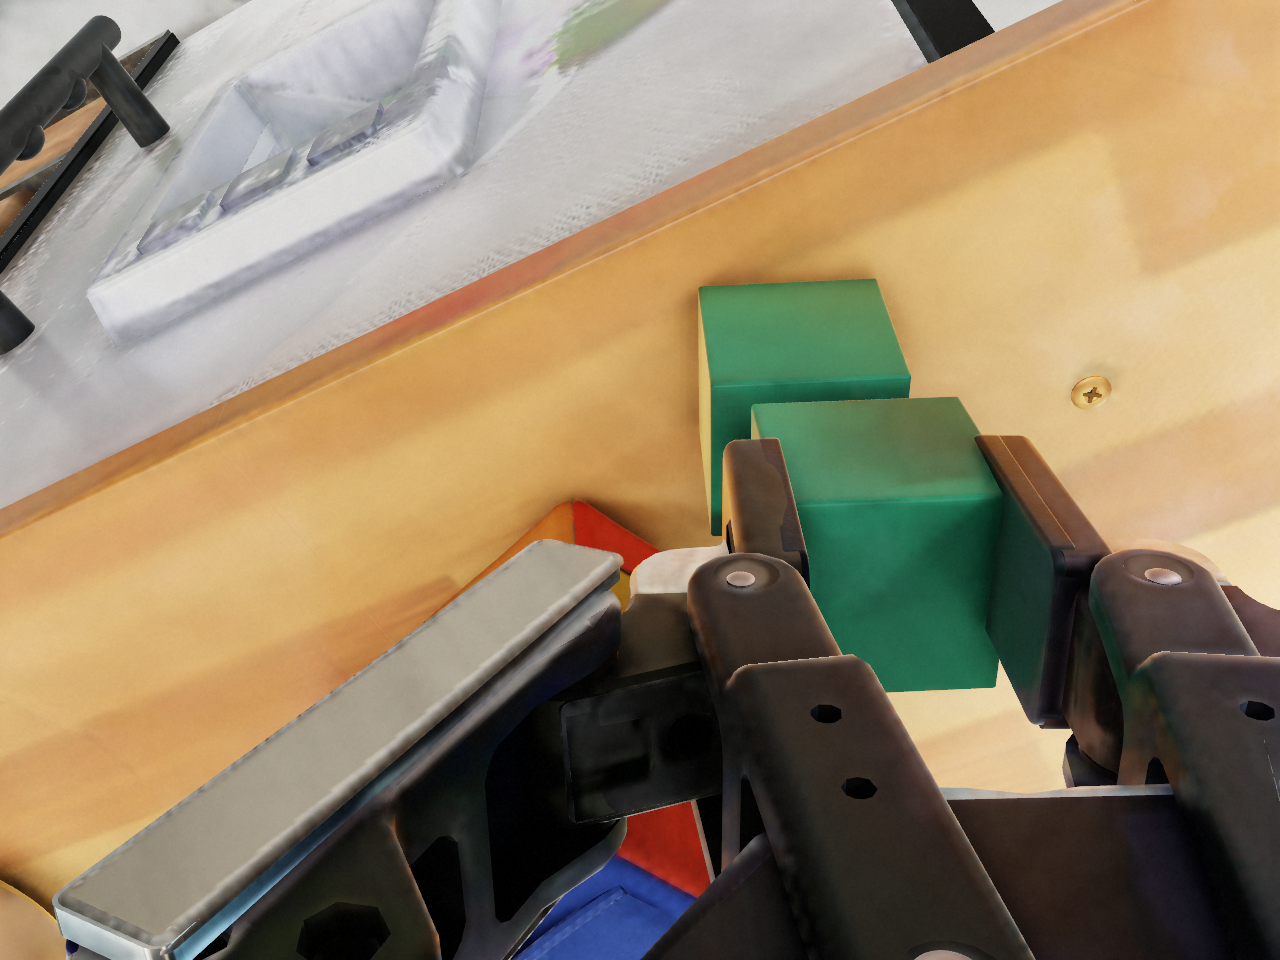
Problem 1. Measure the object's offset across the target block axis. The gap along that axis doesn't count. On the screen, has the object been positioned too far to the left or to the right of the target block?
It has been positioned too far to the right.
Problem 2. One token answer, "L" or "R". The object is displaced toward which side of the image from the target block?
R
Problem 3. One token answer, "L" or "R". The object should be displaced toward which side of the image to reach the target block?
L
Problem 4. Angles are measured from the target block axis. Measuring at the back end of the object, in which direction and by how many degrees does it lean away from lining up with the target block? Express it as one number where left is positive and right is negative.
-3.0°
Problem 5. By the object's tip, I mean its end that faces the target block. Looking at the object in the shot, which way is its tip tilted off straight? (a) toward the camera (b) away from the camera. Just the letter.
b
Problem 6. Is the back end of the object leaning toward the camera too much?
Yes
